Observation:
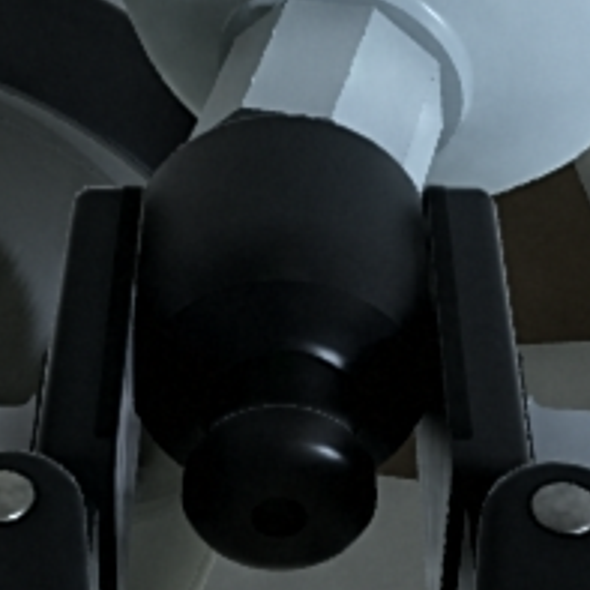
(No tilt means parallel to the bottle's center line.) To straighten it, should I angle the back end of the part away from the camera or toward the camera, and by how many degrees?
Away from the camera, 14 degrees
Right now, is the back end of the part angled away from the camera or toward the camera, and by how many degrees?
Toward the camera, 14 degrees
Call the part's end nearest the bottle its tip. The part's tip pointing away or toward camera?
away
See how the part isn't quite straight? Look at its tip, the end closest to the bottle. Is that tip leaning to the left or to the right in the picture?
Left
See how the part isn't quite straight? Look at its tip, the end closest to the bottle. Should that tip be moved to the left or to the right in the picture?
Right
